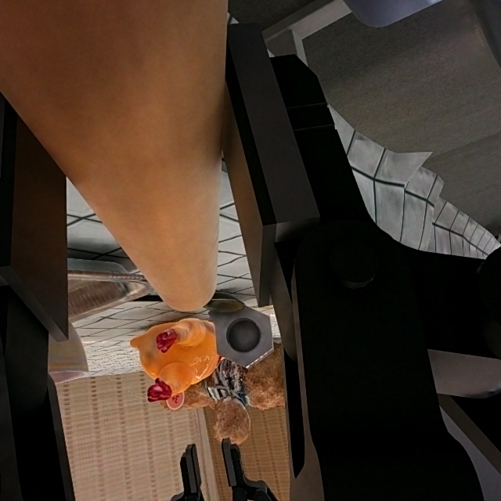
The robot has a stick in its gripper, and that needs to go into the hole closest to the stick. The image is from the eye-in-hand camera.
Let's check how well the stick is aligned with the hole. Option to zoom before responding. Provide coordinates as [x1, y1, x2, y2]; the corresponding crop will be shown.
[60, 140, 330, 410]
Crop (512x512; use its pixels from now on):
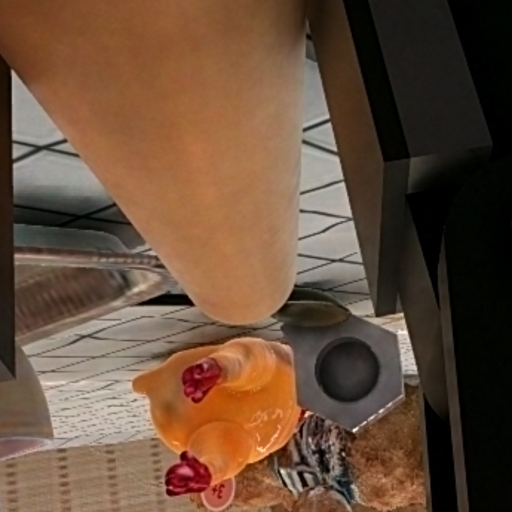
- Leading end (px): (240, 268)
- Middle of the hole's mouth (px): (347, 369)
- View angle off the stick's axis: 9 degrees
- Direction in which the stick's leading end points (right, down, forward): [-0.07, 0.21, 0.98]
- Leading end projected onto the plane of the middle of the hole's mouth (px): (333, 363)
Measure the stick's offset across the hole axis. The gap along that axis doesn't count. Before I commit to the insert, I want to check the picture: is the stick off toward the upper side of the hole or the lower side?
It's off toward the upper side in the picture.
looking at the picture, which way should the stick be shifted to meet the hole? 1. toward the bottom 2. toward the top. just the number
1
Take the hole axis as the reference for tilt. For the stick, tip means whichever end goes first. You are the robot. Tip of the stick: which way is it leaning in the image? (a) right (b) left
b
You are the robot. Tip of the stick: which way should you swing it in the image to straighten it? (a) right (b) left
a
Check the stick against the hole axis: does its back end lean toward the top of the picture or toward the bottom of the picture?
Down
